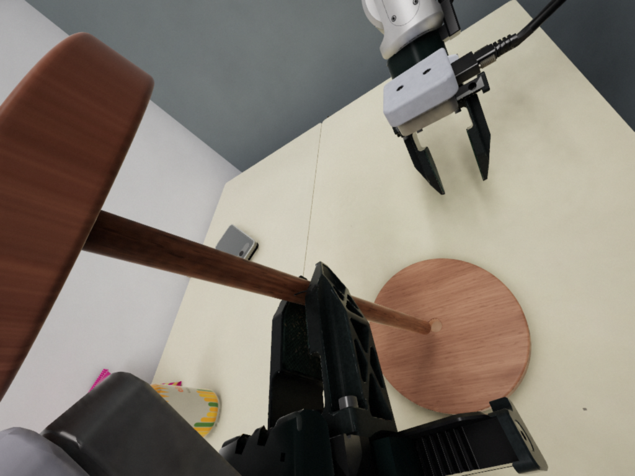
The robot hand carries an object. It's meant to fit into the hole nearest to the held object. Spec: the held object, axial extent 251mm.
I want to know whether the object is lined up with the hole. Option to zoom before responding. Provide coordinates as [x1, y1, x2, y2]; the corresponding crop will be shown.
[390, 300, 490, 400]
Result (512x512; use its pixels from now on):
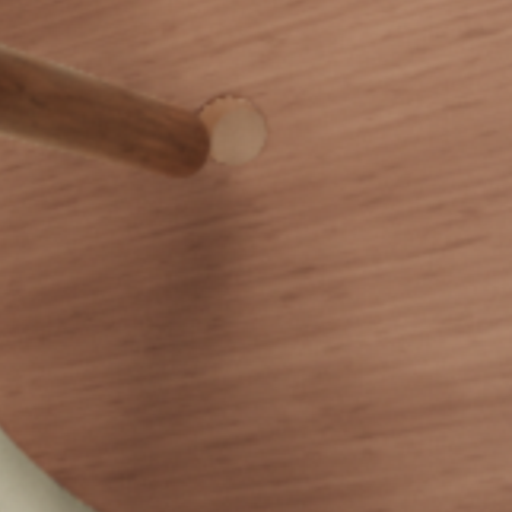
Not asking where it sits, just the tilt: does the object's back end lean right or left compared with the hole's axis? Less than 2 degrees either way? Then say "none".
left
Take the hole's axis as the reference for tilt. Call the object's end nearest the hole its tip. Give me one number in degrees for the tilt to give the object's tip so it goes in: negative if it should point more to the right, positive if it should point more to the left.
+5°
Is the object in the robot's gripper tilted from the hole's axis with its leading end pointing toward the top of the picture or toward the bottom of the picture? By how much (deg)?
up, 7 degrees
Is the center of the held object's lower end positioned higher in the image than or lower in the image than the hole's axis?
lower
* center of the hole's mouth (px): (229, 129)
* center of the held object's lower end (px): (175, 141)
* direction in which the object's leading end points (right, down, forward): [0.66, 0.34, 0.67]
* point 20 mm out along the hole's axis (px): (194, 101)
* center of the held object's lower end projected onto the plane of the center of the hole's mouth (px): (241, 188)
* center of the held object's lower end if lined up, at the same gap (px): (164, 77)
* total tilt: 8 degrees
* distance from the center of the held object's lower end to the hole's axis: 11.0 mm
